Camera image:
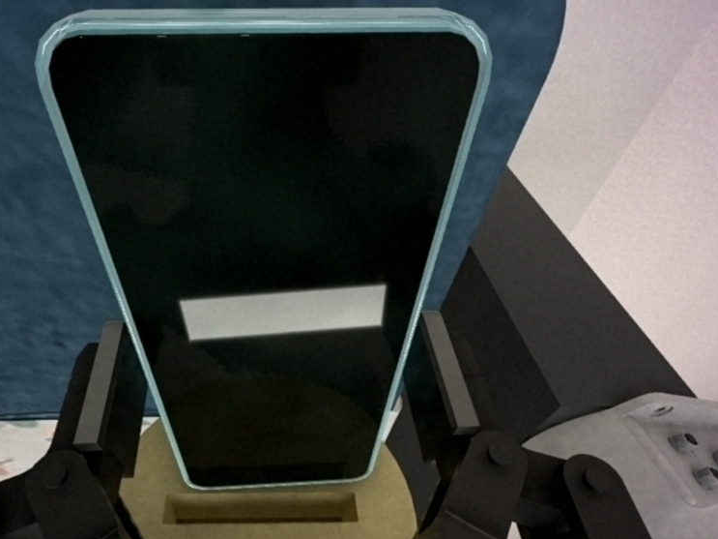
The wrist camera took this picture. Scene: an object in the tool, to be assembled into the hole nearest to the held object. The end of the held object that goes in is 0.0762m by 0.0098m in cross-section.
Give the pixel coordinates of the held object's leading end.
(279, 475)

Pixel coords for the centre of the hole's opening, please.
(262, 507)

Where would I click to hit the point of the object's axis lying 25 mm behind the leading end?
(278, 443)

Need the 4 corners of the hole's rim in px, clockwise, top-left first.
(166, 493), (354, 492), (358, 522), (161, 524)

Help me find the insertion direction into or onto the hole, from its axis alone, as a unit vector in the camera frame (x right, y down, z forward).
[-0.08, 0.64, 0.77]

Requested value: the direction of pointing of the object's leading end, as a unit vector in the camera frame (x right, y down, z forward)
[0.00, 0.69, 0.72]

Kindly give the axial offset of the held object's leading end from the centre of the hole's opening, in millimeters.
3.0 mm

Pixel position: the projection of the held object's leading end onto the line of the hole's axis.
(262, 505)

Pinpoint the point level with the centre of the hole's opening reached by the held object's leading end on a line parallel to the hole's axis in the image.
(278, 478)

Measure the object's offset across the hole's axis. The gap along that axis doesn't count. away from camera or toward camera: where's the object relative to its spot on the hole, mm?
away from camera, 13.3 mm

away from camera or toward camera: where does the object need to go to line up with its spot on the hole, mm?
toward camera, 13.3 mm

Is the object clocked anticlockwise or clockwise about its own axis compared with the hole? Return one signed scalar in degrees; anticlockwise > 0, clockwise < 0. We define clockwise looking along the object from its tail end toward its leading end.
+1

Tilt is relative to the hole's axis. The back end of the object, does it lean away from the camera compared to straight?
Yes

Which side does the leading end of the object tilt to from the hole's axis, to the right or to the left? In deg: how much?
right, 5 degrees

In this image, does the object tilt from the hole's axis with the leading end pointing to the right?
yes
